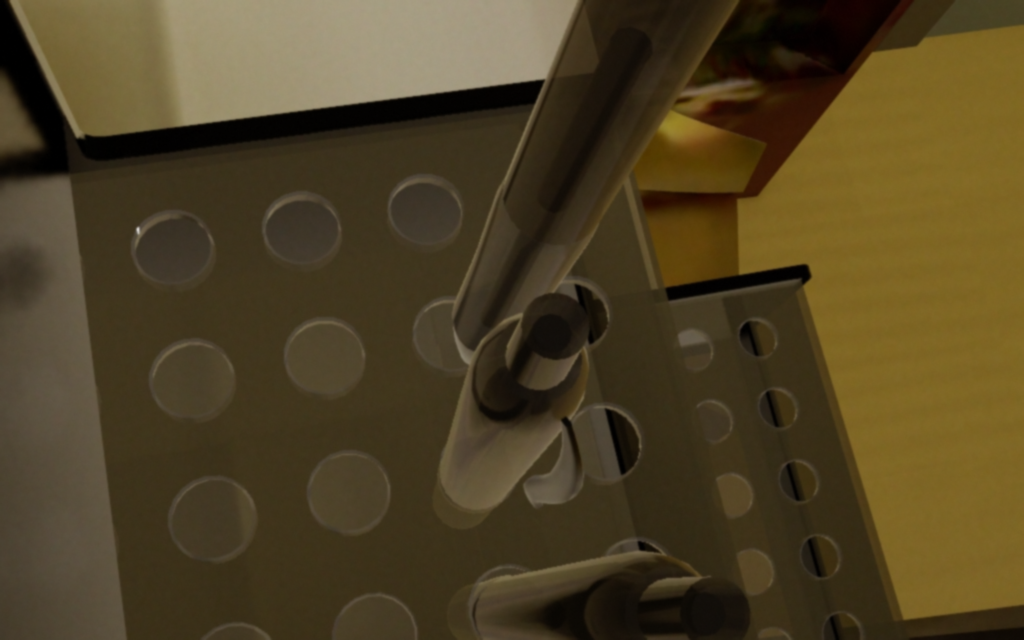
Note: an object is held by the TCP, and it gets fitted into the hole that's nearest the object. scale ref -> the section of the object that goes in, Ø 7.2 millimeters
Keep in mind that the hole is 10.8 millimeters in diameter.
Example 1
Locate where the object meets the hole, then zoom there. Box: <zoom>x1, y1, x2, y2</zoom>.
<zoom>330, 240, 560, 470</zoom>
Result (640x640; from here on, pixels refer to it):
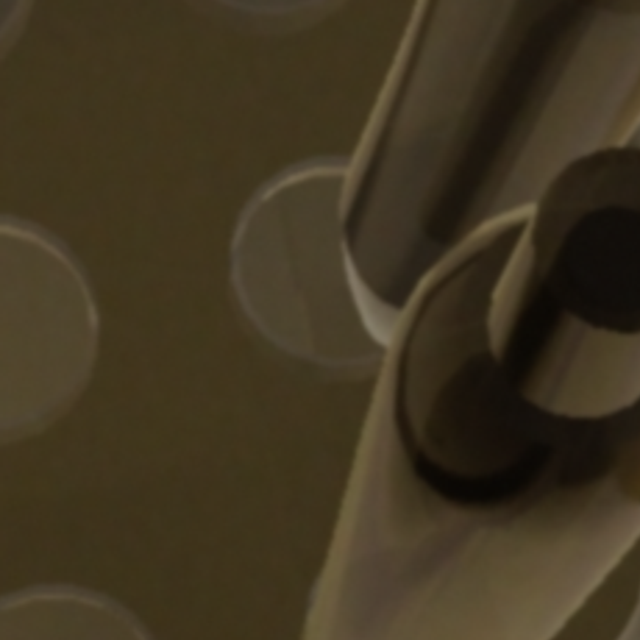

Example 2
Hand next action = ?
Swing the object's tail end 3.2 degrees left and 2.2 degrees to the near side, pivoting on its bottom. Shift the object 3.7 mm left and 3.7 mm to the far side. Then slide it straight in.
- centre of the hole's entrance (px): (340, 260)
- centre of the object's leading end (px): (395, 320)
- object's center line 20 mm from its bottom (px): (460, 195)
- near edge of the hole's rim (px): (313, 355)
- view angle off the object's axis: 19.2 degrees
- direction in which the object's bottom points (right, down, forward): [-0.18, 0.32, 0.93]
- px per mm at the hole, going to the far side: 17.7
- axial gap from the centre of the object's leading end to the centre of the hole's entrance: 4.4 mm
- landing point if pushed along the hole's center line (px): (388, 342)
